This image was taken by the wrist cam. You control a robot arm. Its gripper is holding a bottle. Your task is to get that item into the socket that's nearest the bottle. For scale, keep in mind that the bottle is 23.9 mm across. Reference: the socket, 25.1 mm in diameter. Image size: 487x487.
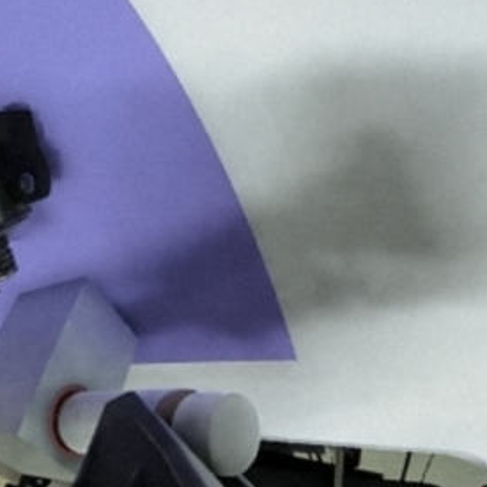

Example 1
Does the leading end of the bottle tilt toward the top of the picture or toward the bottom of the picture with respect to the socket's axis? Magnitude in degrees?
up, 1.4°
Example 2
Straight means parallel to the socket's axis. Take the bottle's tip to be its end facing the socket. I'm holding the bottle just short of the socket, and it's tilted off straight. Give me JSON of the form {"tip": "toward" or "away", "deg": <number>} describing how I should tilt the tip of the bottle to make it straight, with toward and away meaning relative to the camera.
{"tip": "toward", "deg": 19.4}
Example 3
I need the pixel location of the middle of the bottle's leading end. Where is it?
[81, 422]
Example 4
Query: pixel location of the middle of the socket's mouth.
[74, 421]
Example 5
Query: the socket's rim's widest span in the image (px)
63 px
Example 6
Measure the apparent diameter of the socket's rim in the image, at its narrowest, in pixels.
42 px
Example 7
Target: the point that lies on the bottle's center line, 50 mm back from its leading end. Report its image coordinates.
[164, 429]
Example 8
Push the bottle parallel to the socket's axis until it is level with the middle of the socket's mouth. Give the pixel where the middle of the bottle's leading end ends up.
[74, 422]
